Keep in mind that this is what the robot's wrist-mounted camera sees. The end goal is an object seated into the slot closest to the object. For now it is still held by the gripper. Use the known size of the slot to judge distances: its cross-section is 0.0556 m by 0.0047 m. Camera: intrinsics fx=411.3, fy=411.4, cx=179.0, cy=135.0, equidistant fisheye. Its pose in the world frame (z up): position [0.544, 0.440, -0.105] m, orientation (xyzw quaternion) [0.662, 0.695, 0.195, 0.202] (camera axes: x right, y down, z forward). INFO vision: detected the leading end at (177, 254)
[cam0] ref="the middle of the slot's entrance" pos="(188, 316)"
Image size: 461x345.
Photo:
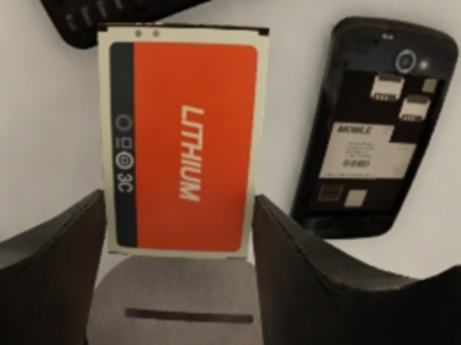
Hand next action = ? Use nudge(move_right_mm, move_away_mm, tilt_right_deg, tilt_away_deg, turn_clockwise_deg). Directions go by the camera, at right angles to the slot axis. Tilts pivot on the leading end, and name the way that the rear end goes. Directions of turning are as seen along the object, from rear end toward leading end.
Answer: nudge(6.8, -10.1, 2, -13, 0)
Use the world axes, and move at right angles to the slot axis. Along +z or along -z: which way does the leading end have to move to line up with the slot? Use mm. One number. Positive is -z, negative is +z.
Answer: -10.4
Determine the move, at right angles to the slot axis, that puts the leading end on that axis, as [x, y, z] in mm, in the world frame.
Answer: [0.0, 6.3, 10.4]
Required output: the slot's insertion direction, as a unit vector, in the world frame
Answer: [1.00, 0.00, 0.00]
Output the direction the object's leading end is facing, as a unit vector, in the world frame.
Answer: [0.97, 0.02, 0.23]
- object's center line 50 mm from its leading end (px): (180, 134)
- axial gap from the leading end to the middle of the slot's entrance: 29.6 mm
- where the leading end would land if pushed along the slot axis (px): (174, 297)
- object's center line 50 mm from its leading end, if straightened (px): (183, 149)
